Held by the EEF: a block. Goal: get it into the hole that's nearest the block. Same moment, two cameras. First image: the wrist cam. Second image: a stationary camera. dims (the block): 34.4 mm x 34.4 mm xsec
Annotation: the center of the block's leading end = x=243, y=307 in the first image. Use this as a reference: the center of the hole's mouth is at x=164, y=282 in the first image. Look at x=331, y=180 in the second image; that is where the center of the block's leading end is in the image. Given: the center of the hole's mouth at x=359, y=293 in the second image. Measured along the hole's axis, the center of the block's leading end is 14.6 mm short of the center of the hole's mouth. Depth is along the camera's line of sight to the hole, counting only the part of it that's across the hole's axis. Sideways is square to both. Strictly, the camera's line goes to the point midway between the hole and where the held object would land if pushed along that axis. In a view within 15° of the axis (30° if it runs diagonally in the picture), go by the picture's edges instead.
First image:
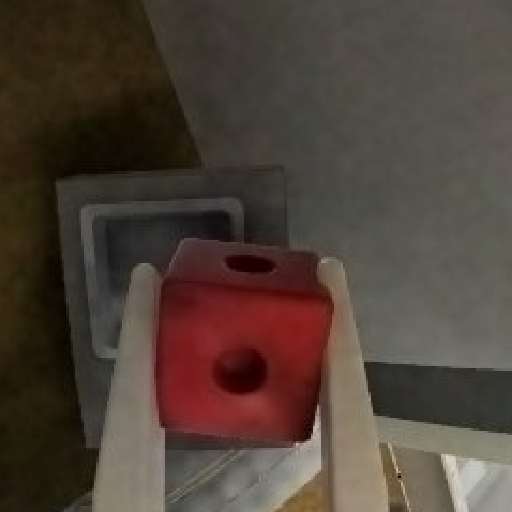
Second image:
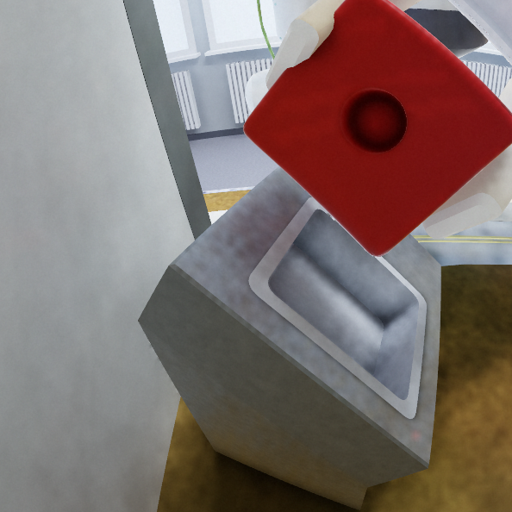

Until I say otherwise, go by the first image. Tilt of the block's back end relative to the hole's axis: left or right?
Right
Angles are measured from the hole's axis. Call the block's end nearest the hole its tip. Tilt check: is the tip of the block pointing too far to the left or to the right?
left
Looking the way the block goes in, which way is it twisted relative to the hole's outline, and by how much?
Clockwise, 9°
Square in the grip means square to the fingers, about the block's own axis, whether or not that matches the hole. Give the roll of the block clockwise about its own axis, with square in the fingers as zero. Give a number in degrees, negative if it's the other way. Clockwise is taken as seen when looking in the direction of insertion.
9
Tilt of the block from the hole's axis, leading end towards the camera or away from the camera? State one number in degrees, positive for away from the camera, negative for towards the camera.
-5
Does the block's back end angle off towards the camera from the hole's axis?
No
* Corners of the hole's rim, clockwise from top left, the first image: x=91, y=215, x=231, y=209, x=238, y=346, x=104, y=348
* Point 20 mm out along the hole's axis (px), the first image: x=152, y=302
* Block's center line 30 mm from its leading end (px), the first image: x=239, y=361
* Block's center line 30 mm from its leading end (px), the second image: x=432, y=78
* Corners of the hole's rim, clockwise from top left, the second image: x=318, y=206, x=419, y=299, x=406, y=404, x=263, y=285
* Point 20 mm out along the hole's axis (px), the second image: x=423, y=242
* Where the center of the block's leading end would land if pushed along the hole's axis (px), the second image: x=291, y=224
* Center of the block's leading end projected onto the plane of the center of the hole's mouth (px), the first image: x=245, y=292
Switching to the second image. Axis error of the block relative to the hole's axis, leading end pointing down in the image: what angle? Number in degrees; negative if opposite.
1
